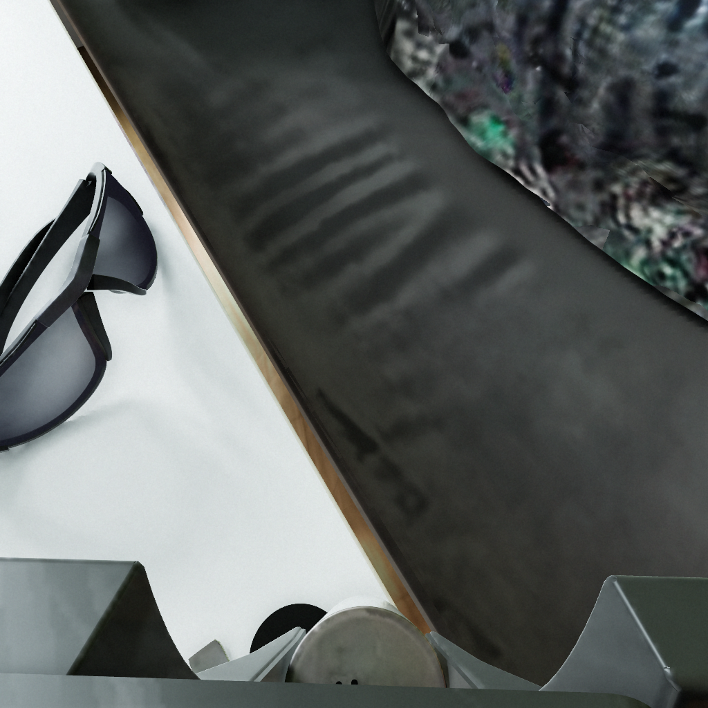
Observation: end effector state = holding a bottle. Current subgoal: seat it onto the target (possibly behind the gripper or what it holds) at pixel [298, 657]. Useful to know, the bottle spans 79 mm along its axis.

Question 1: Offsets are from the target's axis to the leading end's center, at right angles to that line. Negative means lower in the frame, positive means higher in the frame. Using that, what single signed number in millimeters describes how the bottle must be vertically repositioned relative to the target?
-2.7 mm
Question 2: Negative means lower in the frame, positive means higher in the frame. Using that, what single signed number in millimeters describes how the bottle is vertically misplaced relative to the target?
+2.7 mm
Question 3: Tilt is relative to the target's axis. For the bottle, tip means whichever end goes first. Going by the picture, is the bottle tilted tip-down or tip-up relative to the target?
tip-up
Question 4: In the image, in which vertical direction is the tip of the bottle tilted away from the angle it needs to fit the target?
Up
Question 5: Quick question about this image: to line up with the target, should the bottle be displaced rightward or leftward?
It should be displaced leftward.
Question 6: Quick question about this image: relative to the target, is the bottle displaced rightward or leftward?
It's displaced rightward.
